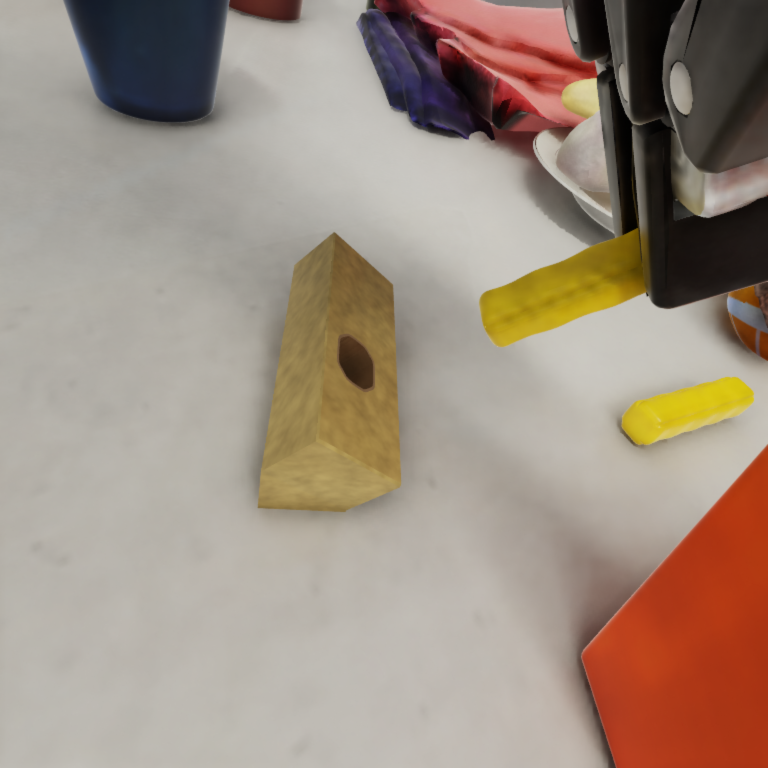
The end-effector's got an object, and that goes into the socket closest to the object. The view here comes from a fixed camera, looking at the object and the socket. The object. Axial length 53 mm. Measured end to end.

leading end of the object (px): [485, 323]
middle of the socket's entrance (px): [356, 362]
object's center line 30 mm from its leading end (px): [628, 265]
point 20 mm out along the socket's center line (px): [422, 320]
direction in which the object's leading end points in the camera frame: [-0.86, 0.33, 0.39]
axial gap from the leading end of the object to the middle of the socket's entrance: 29.8 mm
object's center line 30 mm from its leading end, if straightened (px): [619, 245]
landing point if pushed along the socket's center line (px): [384, 381]
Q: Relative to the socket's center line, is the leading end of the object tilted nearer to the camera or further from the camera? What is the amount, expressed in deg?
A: nearer, 6.9°
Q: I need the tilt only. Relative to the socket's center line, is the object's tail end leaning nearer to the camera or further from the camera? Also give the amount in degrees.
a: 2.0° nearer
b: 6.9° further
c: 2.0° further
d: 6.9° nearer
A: b
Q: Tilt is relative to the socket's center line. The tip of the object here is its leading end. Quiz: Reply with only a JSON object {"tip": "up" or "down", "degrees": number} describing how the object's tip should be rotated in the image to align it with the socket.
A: {"tip": "down", "degrees": 8.5}
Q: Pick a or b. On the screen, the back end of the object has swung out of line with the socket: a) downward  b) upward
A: a
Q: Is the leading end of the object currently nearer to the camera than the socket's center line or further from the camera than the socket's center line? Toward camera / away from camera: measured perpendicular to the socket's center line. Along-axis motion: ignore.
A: further
